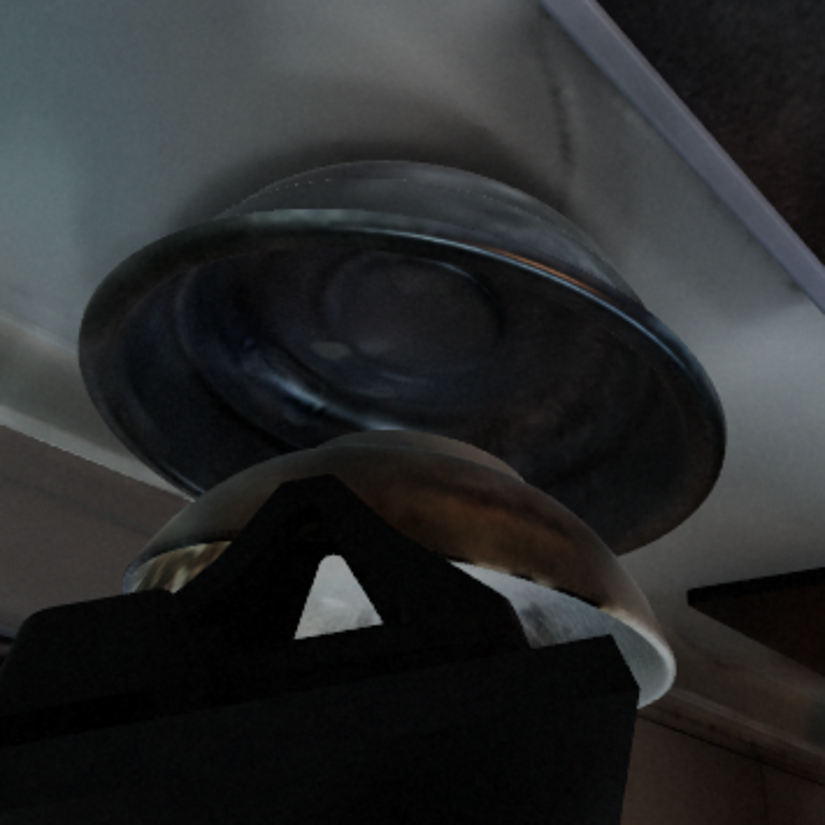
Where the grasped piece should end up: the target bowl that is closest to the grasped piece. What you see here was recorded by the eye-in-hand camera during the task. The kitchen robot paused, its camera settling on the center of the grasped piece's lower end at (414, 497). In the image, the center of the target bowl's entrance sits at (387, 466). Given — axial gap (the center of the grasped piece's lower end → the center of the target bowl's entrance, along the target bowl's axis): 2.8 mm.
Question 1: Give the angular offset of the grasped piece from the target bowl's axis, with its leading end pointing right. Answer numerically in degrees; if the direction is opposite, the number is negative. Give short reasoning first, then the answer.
Leading end at (414, 497)
10 mm back along its center line: (410, 519)
If it were straight, that would be at (410, 520)
The difference has a component of 0.2 px right
At about 2.58 px/mm, that's 0.2 / 2.58 = 0.1 mm
Its rear end leans asin(0.1 / 10) = 1° that way, so its leading end points left
Answer: -1
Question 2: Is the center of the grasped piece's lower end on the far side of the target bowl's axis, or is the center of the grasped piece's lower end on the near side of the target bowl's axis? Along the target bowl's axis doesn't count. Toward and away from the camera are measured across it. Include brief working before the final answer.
Leading end at (414, 497), target bowl at (387, 466)
Gap along the axis ≈ 2.8 mm
Pushed straight in, it lands at (415, 490)
Its miss has a component of 19.2 px to the far side
Scale that way ≈ 1.17 px/mm
Offset = 19.2 / 1.17 = 16.4 mm
Answer: far side
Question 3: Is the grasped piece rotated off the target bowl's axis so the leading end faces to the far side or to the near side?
far side
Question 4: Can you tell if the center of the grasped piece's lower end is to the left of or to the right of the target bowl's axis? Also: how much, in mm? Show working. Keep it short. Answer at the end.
Leading end at (414, 497), target bowl at (387, 466)
Gap along the axis ≈ 2.8 mm
Pushed straight in, it lands at (415, 490)
Its miss has a component of 31.7 px right
Scale that way ≈ 2.58 px/mm
Offset = 31.7 / 2.58 = 12.3 mm
Answer: right, 12.3 mm
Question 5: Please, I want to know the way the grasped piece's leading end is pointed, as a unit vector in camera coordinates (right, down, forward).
[0.15, -0.80, 0.59]
